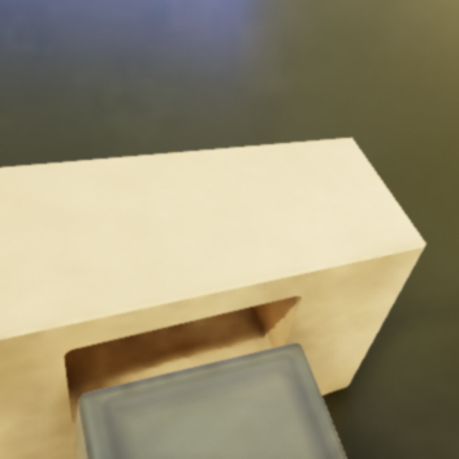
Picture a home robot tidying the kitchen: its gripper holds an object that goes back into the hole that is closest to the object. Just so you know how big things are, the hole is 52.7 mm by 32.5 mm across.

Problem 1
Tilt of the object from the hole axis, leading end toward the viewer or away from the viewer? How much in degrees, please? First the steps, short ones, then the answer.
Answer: If it were straight, the object would be seen about 65° from end-on
It's seen about 70° from end-on
Its tail end leans 70 - 65 = 5° away from the viewer, so its leading end points toward the viewer
=> toward, 5°
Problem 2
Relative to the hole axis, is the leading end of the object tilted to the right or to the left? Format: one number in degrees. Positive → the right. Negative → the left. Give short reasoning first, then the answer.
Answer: Leading end at [190, 390]
10 mm back along its center line: [201, 429]
If it were straight, that would be at [202, 427]
The difference has a component of 2.0 px to the left
At about 4.59 px/mm, that's 2.0 / 4.59 = 0.4 mm
Its tail end leans asin(0.4 / 10) = 2° that way, so its leading end points to the right
=> 2
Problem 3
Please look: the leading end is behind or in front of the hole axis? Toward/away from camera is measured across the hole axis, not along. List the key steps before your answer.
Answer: Leading end at [190, 390], hole at [190, 358]
Gap along the axis ≈ 4.6 mm
Pushed straight in, it lands at [184, 373]
Its miss has a component of 12.3 px away from the viewer
Scale that way ≈ 1.9 px/mm
Offset = 12.3 / 1.9 = 6.5 mm
=> behind
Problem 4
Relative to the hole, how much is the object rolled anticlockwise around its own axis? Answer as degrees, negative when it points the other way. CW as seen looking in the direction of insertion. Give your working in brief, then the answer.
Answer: Across its leading end, its midline runs from [74, 420] to [284, 365]
Matched to the hole, that would run from [74, 422] to [285, 363]
So it's rolled about 3° clockwise
=> -3
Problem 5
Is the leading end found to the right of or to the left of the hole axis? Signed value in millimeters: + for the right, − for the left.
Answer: -2.3
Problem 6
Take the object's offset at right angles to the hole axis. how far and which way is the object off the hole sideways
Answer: 2.3 mm left
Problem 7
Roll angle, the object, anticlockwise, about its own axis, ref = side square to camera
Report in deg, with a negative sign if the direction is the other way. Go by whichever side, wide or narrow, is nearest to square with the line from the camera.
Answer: -15
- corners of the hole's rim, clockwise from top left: [63, 351], [303, 294], [278, 363], [72, 425]
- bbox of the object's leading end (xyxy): [72, 338, 301, 443]
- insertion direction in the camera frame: [-0.45, -0.71, 0.53]
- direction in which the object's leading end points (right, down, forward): [-0.40, -0.79, 0.47]
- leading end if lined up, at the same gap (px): [195, 375]
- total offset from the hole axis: 6.9 mm
